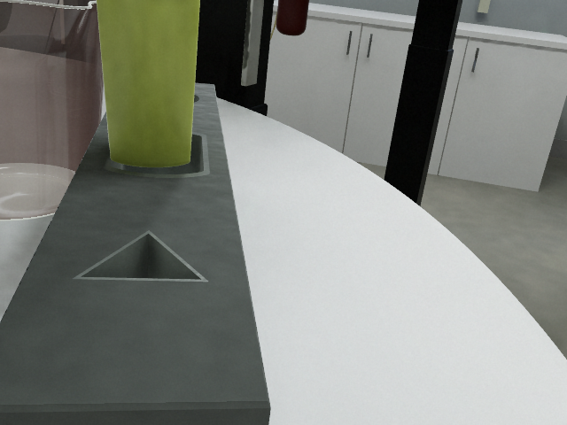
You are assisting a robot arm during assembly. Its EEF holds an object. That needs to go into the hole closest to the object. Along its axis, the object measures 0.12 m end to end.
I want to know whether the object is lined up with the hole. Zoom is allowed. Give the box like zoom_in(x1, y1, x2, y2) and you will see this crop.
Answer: zoom_in(0, 0, 310, 310)
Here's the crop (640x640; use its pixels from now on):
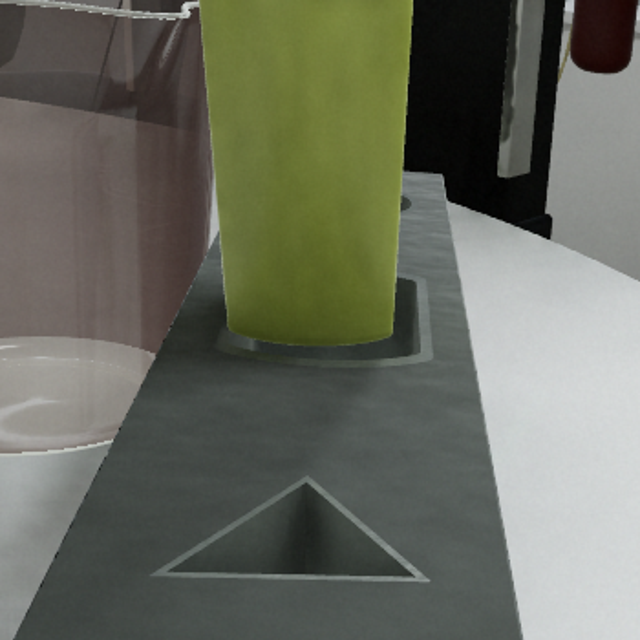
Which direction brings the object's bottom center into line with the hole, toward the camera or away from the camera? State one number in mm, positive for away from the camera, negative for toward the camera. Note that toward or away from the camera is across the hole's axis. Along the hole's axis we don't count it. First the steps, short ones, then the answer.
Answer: Bottom at (315, 307), hole at (331, 309)
Gap along the axis ≈ 1.2 mm
Pushed straight in, it lands at (315, 315)
Its miss has a component of 6.2 px toward the camera
Scale that way ≈ 2.14 px/mm
Offset = 6.2 / 2.14 = 2.9 mm
So: 2.9
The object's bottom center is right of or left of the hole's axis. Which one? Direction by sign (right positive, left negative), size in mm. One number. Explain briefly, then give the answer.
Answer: Bottom at (315, 307), hole at (331, 309)
Gap along the axis ≈ 1.2 mm
Pushed straight in, it lands at (315, 315)
Its miss has a component of 15.6 px left
Scale that way ≈ 6.94 px/mm
Offset = 15.6 / 6.94 = 2.2 mm
So: -2.2
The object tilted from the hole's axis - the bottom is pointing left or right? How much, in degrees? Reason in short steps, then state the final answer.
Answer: Bottom at (315, 307)
30 mm back along its center line: (314, 97)
If it were straight, that would be at (320, 96)
The difference has a component of 5.5 px left
At about 7.56 px/mm, that's 5.5 / 7.56 = 0.7 mm
Its top leans asin(0.7 / 30) = 1° that way, so its bottom points right
So: Right, 1°
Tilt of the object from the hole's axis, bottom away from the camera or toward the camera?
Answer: Away
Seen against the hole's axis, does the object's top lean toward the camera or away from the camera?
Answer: Toward
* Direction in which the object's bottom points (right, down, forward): [-0.09, 0.90, 0.43]
